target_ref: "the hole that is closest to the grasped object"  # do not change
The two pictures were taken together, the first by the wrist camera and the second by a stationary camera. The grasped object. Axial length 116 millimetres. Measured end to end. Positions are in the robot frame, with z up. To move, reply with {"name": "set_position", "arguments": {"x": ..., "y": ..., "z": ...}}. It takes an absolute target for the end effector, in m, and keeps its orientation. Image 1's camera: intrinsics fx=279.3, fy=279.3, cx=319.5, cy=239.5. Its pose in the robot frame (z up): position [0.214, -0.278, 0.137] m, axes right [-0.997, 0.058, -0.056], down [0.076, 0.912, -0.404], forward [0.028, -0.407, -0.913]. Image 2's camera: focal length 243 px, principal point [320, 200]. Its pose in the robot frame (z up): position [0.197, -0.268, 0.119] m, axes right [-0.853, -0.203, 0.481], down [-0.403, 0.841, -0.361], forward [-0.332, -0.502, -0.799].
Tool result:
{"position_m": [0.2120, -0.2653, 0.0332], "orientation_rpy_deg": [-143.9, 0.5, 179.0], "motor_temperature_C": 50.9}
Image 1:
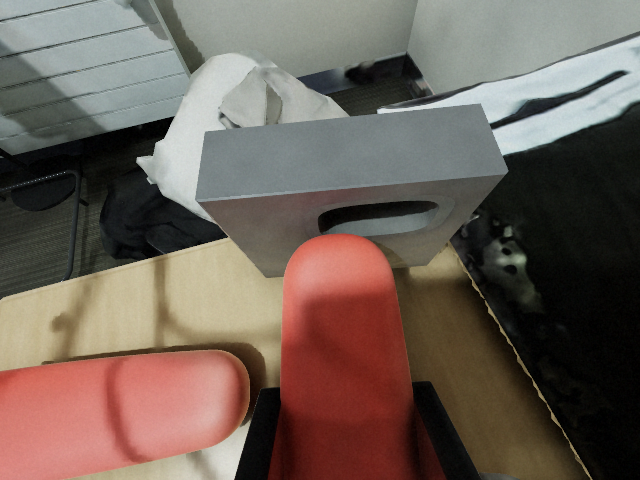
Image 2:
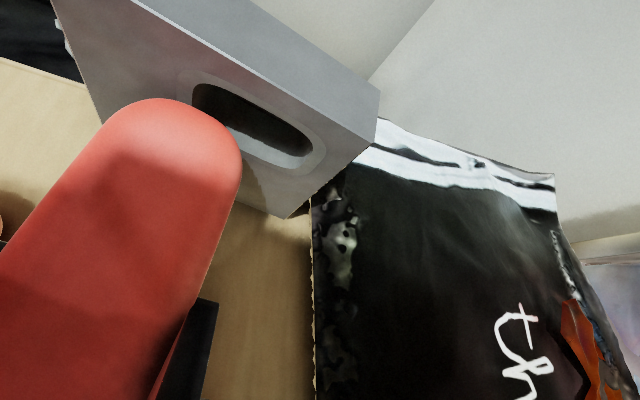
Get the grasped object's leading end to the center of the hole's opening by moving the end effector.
{"name": "set_position", "arguments": {"x": 0.1981, "y": -0.2691, "z": 0.0332}}
